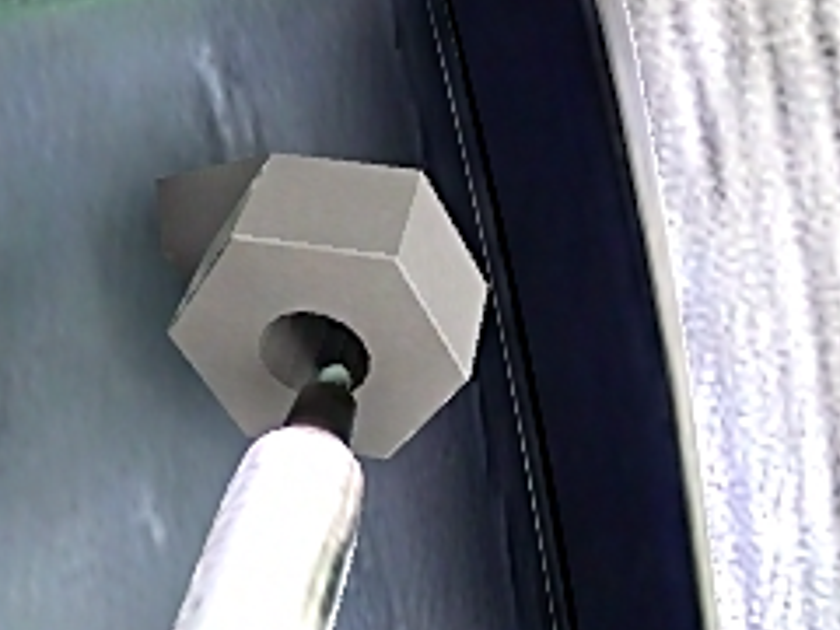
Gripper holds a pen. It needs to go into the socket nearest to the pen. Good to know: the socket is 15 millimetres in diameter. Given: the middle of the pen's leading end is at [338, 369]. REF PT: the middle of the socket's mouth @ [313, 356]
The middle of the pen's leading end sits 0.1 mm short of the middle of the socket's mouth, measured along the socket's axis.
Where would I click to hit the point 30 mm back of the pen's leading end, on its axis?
[282, 542]
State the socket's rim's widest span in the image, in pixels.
113 px
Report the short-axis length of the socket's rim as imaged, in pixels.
81 px
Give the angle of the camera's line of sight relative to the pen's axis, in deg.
44°
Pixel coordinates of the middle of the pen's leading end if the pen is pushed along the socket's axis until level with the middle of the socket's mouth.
[338, 368]
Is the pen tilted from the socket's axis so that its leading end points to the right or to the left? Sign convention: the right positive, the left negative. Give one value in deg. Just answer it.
0
